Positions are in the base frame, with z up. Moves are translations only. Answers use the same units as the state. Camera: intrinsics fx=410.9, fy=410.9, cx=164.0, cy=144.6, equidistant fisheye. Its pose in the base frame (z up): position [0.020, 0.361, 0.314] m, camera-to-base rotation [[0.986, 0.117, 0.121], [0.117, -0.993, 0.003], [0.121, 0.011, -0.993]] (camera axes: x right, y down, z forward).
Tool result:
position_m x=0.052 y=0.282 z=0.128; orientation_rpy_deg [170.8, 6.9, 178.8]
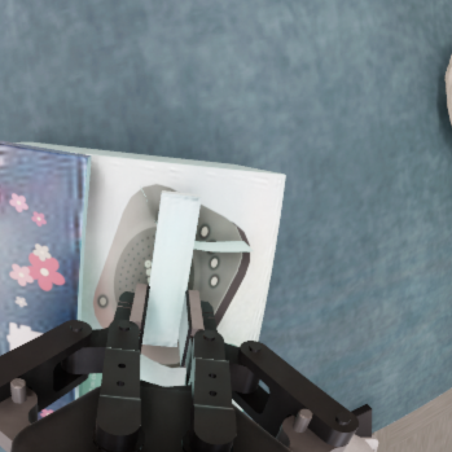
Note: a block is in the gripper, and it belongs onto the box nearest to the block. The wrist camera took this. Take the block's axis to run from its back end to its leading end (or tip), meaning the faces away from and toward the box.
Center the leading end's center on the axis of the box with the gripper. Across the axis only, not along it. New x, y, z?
x=0.060 y=0.255 z=0.128
